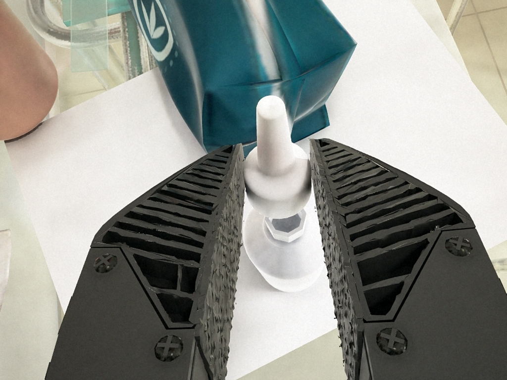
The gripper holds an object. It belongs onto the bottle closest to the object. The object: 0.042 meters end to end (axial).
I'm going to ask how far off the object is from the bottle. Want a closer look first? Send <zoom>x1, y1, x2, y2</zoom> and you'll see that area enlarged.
<zoom>160, 50, 380, 270</zoom>
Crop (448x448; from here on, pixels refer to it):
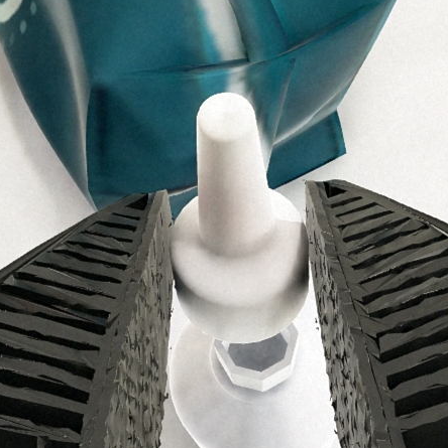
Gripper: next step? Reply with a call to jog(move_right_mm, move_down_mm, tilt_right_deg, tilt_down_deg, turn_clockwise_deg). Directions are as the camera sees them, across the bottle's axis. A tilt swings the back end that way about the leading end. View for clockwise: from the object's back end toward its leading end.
jog(1.3, 2.2, 0, 9, 0)
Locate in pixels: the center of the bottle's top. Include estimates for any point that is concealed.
(256, 338)
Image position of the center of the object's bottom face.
(242, 285)
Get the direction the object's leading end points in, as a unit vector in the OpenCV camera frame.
[0.09, 0.43, 0.90]
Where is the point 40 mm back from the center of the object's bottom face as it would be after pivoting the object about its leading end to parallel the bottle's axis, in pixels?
(226, 178)
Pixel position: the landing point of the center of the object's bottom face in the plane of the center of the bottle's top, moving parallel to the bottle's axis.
(248, 326)
